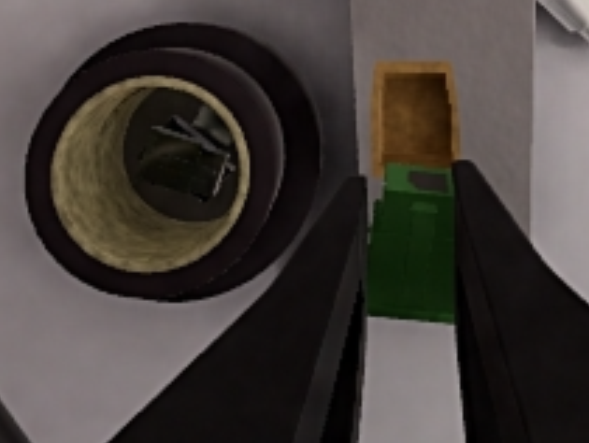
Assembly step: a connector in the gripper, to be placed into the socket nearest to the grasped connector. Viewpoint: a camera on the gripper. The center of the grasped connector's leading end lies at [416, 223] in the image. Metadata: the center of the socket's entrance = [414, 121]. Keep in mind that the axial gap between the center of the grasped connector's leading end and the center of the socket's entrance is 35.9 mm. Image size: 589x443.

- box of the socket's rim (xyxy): [378, 71, 453, 169]
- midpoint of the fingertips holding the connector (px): [409, 199]
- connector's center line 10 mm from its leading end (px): [417, 264]
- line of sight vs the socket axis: 27 degrees
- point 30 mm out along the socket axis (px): [399, 202]
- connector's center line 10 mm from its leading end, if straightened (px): [410, 263]
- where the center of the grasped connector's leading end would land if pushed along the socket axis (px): [430, 121]
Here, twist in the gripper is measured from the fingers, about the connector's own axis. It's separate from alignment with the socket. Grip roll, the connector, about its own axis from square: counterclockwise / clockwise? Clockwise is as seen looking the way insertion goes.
clockwise
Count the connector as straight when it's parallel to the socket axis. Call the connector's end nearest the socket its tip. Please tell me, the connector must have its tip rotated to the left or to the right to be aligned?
To the right.
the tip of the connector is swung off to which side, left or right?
left
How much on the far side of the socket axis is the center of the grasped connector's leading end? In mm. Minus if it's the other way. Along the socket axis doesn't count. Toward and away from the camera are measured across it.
-1
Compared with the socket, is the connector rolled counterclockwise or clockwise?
clockwise
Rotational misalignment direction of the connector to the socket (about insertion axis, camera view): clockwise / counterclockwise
clockwise
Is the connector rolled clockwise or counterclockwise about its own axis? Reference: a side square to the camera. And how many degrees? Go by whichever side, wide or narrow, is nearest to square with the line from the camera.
clockwise, 8 degrees
